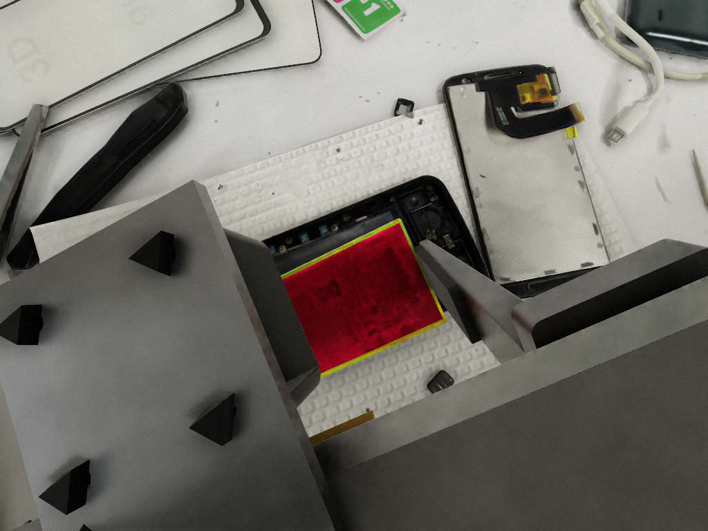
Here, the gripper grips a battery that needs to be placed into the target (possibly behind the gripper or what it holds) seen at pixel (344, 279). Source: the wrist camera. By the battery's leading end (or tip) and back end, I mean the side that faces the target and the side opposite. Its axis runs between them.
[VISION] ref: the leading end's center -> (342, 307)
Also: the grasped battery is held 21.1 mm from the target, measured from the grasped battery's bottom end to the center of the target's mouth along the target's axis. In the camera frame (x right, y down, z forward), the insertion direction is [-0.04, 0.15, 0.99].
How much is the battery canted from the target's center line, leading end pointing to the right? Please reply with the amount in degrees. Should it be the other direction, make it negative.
1
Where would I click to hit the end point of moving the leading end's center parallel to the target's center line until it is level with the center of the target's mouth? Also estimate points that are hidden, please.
(342, 308)
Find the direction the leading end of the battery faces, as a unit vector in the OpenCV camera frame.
[-0.01, -0.26, 0.97]
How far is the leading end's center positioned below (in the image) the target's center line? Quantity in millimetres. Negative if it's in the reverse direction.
15
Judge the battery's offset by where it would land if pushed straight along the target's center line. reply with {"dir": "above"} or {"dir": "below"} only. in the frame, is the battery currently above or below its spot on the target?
{"dir": "below"}
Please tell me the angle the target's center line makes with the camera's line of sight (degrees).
6°
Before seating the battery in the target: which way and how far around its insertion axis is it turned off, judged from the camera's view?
counterclockwise 3°
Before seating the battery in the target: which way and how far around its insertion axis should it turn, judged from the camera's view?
clockwise 3°
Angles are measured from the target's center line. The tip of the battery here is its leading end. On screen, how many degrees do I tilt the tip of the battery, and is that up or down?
24°, down
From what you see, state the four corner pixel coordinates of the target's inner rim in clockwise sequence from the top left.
(189, 272), (437, 170), (495, 286), (237, 404)
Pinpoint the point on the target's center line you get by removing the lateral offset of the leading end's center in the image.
(344, 274)
